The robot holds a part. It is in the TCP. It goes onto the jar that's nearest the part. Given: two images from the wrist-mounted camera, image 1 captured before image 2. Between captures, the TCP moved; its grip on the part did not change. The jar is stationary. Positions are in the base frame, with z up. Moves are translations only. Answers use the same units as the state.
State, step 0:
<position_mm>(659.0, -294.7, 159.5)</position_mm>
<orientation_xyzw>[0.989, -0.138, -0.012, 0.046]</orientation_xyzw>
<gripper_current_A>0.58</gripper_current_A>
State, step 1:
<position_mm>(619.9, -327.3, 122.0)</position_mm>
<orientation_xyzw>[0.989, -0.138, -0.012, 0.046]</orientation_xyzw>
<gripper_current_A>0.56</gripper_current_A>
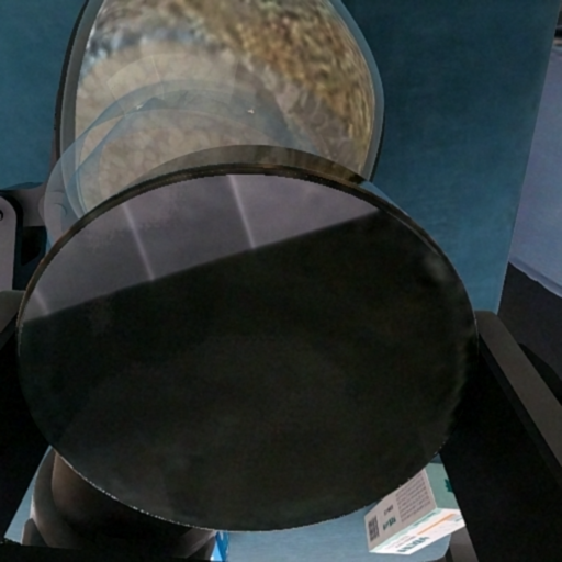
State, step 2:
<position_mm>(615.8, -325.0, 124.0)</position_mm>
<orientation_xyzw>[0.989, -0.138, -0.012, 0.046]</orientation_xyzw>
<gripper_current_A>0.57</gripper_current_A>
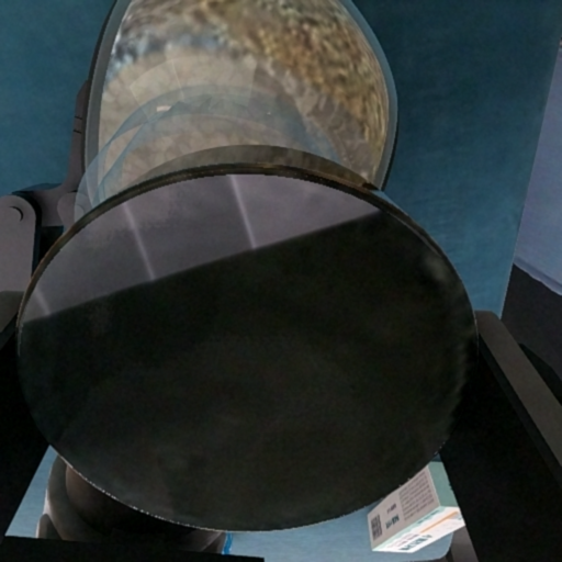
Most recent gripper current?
0.57 A
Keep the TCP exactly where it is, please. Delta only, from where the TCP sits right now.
(0.0, 0.0, 0.0)
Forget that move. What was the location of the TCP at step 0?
(659.0, -294.7, 159.5)
